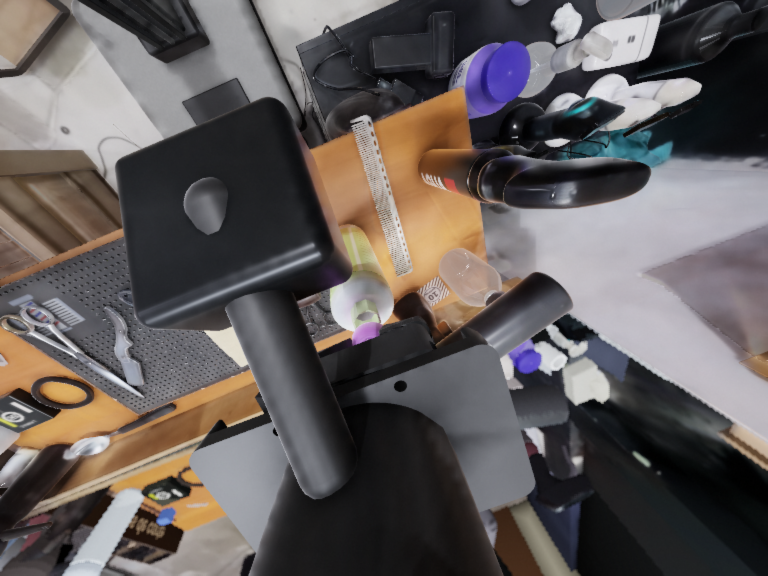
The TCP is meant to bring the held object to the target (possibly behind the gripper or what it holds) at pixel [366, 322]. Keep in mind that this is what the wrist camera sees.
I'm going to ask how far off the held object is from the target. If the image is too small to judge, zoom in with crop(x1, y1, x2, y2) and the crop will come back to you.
crop(330, 270, 430, 370)
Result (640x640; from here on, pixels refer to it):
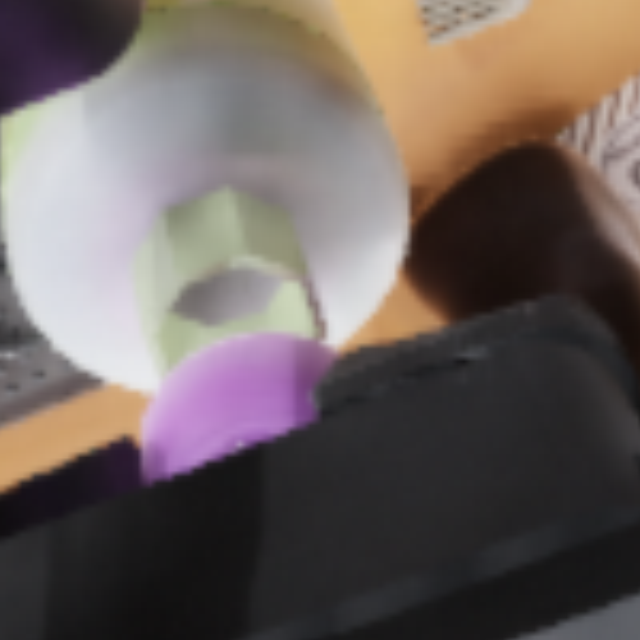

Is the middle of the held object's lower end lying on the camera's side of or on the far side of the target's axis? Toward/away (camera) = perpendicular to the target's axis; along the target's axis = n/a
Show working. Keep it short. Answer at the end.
Leading end at (258,421), target at (236,334)
Gap along the axis ≈ 5.8 mm
Pushed straight on, it lands at (251,391)
Its miss has a component of 58.6 px away from the camera
Scale that way ≈ 6.65 px/mm
Offset = 58.6 / 6.65 = 8.8 mm
Answer: far side
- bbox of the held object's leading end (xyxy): [141, 326, 373, 510]
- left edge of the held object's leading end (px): (143,448)
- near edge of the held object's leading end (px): (237,330)
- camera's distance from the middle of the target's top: 18.8 cm
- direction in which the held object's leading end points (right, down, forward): [-0.17, -0.48, 0.86]
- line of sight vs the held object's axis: 41°
